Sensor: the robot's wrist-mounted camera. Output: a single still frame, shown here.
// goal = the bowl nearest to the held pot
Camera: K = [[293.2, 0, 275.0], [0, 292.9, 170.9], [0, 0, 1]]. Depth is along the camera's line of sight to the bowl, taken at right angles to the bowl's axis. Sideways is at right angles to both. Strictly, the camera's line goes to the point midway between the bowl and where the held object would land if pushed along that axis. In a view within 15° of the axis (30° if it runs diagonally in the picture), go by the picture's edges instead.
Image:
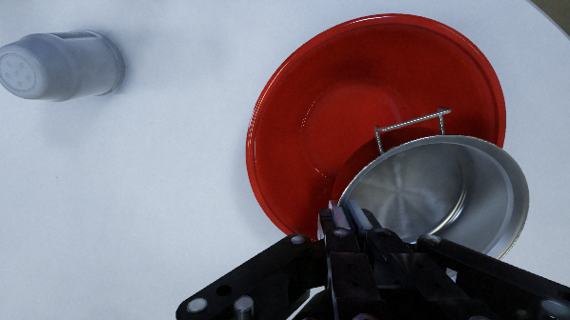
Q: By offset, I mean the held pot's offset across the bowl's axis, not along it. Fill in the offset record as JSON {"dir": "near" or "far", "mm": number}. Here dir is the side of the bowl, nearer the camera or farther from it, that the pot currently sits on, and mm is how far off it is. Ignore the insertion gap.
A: {"dir": "far", "mm": 27.9}
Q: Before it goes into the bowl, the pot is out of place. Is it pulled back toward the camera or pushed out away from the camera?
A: Pushed out
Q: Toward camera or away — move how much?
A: 27.9 mm toward the camera.
